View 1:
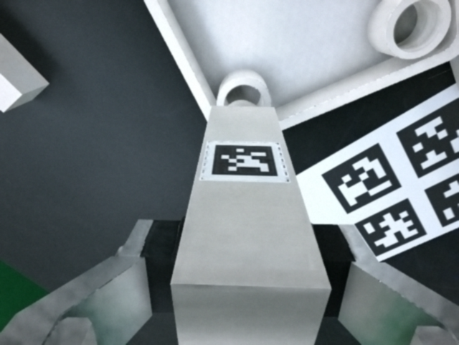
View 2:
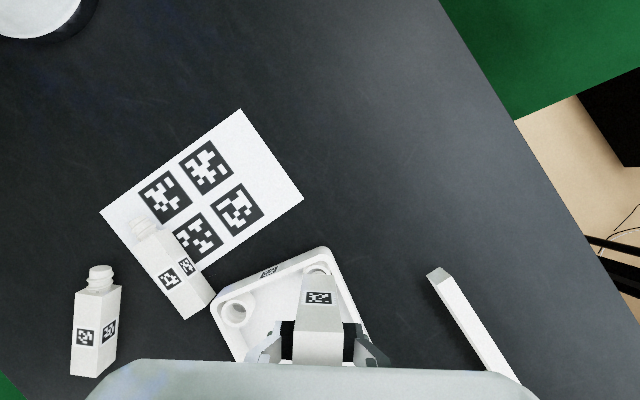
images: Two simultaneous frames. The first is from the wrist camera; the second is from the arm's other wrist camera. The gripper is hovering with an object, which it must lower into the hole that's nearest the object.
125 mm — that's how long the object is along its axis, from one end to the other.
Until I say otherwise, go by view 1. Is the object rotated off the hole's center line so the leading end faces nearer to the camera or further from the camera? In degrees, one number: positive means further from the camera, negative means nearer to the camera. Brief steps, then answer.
If it were straight, the object would be seen about 18° from end-on
It's seen about 21° from end-on
Its back end leans 21 - 18 = 3° further from the camera, so its leading end points nearer to the camera
So: -3

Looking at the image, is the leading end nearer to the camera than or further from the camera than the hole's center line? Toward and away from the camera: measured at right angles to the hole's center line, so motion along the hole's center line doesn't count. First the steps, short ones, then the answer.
View 1: leading end at (241,116), hole at (243,105)
View 2: leading end at (318,279), hole at (316,278)
Let g be the gap along the axis, d the offset away from view 1's camera, and s the offset to the right in view 1
s ≈ -2.0 mm
In view 1 it looks 6.0 mm out along the axis: 0.28 g + 0.96 d + 0.02 s = 6.0
In view 2 it looks 1.0 mm out along the axis: 0.39 g - 0.92 d + 0.07 s = 1.0
Solving: g = 10.5 mm, d = 3.2 mm
So: further
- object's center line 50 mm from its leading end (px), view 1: (242,158)
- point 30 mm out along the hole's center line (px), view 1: (245,122)
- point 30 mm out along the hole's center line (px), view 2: (316,291)
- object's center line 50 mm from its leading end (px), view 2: (318,300)
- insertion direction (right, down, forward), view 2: [0.00, -0.11, 0.99]
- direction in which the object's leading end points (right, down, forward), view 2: [0.00, -0.06, 1.00]
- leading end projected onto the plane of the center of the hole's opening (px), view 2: (318,276)
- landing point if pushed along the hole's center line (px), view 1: (240,110)

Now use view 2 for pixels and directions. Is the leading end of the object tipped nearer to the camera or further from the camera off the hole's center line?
further
